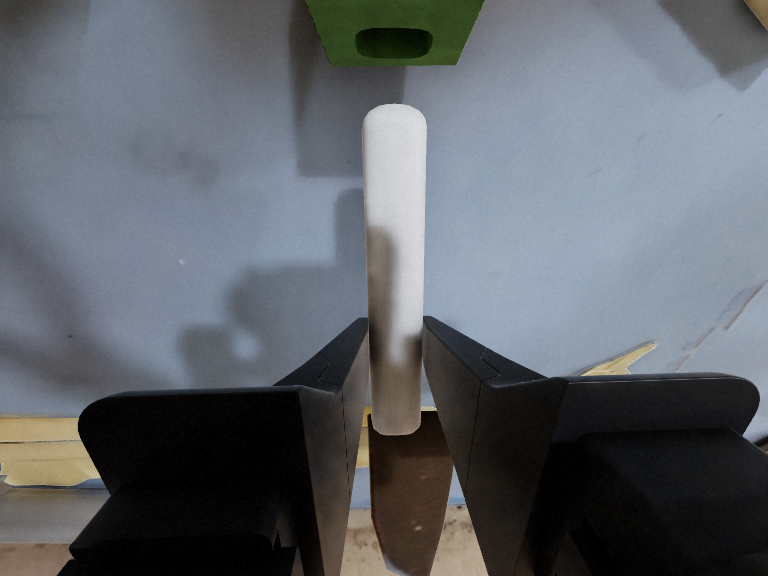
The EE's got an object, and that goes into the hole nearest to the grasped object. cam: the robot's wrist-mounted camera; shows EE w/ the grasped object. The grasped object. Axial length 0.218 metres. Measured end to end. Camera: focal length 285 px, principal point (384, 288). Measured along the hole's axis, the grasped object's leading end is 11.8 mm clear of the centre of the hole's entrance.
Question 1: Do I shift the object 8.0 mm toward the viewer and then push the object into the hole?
Yes. It's already straight, so go ahead.
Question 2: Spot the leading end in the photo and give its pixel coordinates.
(393, 105)
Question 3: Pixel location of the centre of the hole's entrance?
(393, 44)
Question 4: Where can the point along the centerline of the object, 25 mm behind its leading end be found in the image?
(394, 192)
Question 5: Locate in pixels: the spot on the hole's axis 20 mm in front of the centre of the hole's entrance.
(393, 127)
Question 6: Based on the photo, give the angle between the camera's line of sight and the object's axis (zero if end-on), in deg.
72.6
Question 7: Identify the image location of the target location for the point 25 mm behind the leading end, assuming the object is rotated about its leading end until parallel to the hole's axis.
(393, 192)
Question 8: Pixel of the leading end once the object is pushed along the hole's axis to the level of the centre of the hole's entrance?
(394, 60)
